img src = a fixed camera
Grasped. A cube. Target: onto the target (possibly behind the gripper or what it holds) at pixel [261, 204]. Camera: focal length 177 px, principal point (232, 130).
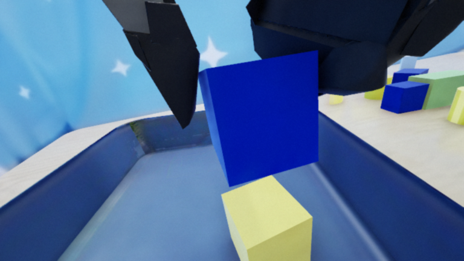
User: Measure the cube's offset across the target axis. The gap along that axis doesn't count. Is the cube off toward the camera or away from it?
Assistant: away
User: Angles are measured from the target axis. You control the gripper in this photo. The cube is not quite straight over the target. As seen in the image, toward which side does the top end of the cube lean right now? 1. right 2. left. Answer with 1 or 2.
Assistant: 2
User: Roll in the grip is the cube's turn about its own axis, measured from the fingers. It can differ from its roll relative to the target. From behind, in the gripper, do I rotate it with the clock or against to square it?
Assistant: against
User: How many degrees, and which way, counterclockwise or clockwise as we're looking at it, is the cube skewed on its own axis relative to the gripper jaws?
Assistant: 7 degrees clockwise
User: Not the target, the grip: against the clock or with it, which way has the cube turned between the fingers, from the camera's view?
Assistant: with
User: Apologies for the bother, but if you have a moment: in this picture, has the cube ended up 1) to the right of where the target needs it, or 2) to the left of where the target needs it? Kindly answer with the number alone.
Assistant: 2
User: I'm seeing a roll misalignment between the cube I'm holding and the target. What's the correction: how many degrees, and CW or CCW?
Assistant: 6° CCW
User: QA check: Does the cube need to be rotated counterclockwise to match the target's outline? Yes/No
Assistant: Yes
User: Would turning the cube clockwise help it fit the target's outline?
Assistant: No.
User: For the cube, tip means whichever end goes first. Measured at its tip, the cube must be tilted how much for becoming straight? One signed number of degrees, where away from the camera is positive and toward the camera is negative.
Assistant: +6°
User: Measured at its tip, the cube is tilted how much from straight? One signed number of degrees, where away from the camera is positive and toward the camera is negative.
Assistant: -6°
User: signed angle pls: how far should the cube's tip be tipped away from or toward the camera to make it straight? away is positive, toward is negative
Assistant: +6°
